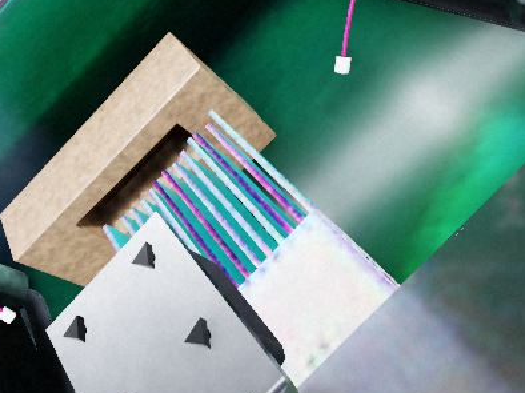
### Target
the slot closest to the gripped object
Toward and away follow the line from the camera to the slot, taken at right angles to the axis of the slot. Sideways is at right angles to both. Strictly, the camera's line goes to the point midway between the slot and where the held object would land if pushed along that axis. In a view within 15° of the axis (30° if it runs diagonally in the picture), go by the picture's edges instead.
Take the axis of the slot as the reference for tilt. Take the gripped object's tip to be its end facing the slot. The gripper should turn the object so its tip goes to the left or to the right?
So the tip goes to the right.
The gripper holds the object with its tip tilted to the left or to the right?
The tip is tilted to the left.
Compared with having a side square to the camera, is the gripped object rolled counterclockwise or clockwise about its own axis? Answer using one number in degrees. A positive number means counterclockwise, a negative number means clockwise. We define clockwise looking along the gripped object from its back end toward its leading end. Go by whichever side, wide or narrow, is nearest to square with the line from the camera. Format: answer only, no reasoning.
+12
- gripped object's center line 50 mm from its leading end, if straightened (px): (233, 272)
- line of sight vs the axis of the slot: 45 deg
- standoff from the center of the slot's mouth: 21.9 mm
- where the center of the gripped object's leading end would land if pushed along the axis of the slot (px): (152, 149)
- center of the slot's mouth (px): (143, 186)
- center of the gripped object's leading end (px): (173, 181)
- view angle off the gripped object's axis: 46 deg
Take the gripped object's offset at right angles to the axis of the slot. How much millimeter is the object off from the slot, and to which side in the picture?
11.5 mm to the right
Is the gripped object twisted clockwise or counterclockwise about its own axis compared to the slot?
clockwise
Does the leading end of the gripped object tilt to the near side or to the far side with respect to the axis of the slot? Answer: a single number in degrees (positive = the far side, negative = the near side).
0
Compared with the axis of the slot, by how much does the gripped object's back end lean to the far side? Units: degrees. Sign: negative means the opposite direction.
0
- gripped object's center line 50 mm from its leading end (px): (242, 265)
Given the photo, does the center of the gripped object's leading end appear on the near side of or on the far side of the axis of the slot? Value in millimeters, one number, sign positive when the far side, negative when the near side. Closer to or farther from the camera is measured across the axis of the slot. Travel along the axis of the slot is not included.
-15.7
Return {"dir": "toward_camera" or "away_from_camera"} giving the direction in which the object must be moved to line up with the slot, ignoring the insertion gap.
{"dir": "away_from_camera"}
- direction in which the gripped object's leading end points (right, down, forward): [-0.47, -0.56, 0.68]
